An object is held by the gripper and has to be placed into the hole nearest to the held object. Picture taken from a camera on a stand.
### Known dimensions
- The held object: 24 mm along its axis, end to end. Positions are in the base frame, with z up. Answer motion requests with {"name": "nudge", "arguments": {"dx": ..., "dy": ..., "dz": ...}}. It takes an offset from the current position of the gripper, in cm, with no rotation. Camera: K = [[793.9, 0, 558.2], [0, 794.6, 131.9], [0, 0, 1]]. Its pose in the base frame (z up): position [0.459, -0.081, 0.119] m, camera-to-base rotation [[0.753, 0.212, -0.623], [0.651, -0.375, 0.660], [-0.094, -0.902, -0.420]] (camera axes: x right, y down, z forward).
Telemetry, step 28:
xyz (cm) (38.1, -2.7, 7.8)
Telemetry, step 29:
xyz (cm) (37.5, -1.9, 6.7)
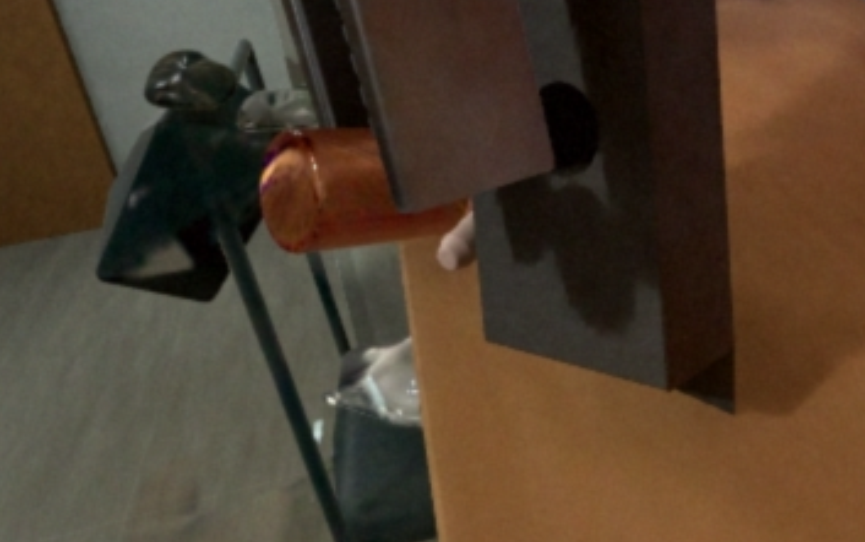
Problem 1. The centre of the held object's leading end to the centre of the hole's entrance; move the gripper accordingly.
{"name": "nudge", "arguments": {"dx": 0.1, "dy": 2.6, "dz": -0.2}}

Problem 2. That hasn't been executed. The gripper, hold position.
{"name": "nudge", "arguments": {"dx": 0.0, "dy": 0.0, "dz": 0.0}}

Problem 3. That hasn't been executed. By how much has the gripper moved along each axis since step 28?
(-0.6, 0.8, -1.1)
